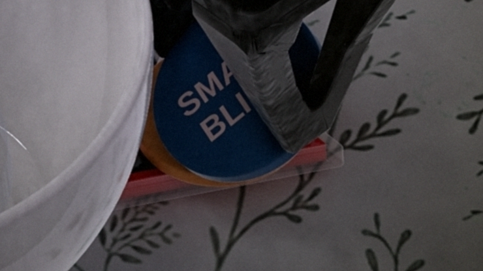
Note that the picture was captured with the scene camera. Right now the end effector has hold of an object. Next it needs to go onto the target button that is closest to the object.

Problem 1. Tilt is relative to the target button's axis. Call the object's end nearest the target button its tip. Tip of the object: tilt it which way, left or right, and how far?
23° to the left
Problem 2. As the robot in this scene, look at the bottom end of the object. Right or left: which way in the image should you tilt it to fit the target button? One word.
left
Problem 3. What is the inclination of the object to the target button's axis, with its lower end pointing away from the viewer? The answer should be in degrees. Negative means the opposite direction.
17
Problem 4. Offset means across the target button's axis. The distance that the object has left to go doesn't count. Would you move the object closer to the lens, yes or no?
No
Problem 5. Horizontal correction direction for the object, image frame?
left
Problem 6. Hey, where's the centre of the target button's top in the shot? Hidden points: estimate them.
(221, 104)
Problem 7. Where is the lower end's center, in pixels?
(244, 95)
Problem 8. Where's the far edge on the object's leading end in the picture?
(226, 15)
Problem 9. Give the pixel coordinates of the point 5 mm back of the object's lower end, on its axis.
(236, 88)
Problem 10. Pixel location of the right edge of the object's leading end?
(330, 71)
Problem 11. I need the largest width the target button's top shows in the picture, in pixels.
182 px
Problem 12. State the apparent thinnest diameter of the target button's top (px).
133 px
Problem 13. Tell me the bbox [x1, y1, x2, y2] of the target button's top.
[130, 40, 312, 173]
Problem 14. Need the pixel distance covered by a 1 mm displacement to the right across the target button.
3.7
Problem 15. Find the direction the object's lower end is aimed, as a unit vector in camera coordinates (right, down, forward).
[0.45, 0.35, 0.82]
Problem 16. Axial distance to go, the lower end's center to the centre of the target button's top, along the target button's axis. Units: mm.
18.3 mm
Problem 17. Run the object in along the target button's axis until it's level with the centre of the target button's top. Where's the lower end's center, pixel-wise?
(248, 140)
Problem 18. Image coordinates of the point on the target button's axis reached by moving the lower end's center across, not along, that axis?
(216, 59)
